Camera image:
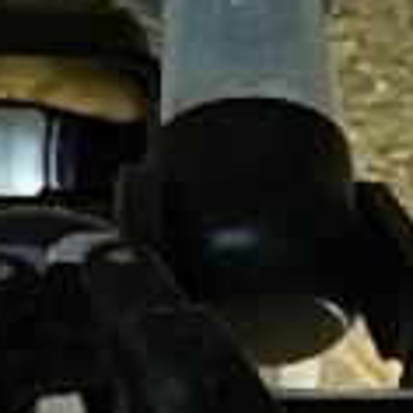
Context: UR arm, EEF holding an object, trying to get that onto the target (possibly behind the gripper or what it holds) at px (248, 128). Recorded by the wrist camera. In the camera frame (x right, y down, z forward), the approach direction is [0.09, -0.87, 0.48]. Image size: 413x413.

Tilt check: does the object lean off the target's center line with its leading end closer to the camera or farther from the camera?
farther
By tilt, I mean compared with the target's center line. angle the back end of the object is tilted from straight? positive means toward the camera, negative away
+4°
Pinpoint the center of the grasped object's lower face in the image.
(248, 164)
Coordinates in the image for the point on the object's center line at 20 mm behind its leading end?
(250, 242)
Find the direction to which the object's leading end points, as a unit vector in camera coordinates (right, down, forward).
[0.08, -0.84, 0.54]
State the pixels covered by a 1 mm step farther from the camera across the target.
2.5
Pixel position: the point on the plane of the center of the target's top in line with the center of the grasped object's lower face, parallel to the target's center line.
(247, 127)
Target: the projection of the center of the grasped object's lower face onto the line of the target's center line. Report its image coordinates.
(248, 165)
